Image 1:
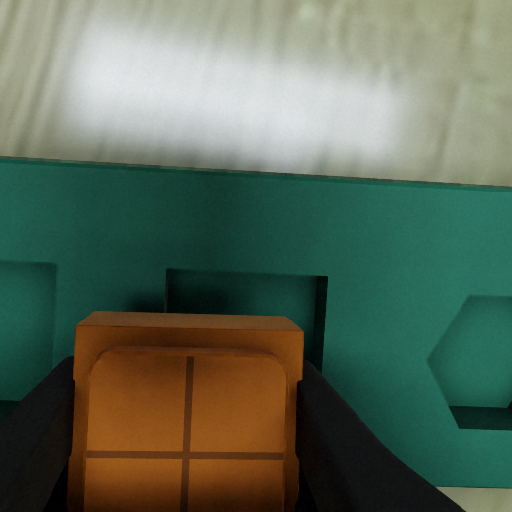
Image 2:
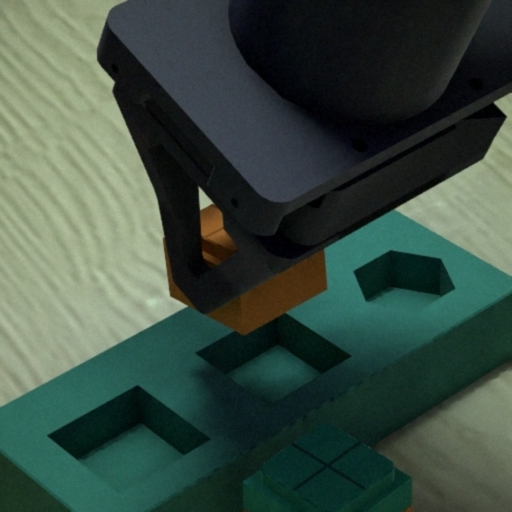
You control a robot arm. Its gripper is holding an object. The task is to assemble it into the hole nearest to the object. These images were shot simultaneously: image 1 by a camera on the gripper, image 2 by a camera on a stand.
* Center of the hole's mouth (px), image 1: [243, 352]
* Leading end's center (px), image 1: [187, 411]
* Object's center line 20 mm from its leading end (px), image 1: [186, 446]
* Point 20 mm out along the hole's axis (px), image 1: [248, 383]
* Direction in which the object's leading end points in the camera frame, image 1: [-0.10, 0.05, 0.99]
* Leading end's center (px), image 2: [248, 292]
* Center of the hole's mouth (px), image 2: [273, 354]
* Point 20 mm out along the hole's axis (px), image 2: [271, 300]
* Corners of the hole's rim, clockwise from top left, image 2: [194, 353], [277, 307], [352, 356], [269, 405]
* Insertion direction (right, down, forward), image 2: [0.03, 0.82, 0.58]
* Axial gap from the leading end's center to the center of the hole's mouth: 29 mm
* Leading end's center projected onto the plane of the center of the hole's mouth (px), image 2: [251, 373]
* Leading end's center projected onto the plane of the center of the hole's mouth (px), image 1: [190, 361]

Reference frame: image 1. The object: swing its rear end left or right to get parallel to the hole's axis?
Left

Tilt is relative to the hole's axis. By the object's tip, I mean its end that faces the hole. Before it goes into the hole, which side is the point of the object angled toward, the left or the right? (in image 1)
It's angled toward the left.

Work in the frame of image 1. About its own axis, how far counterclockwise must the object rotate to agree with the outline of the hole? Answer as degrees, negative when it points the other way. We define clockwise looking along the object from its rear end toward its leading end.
-1

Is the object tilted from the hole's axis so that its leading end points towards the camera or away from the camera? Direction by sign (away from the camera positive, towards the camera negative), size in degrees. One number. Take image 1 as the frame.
6

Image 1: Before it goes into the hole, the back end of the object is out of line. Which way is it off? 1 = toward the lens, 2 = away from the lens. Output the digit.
1

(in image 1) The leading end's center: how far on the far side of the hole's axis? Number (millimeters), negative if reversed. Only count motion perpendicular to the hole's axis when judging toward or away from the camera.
1

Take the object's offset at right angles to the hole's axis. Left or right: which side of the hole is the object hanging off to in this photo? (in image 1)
left

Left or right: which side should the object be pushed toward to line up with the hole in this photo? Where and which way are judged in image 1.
right
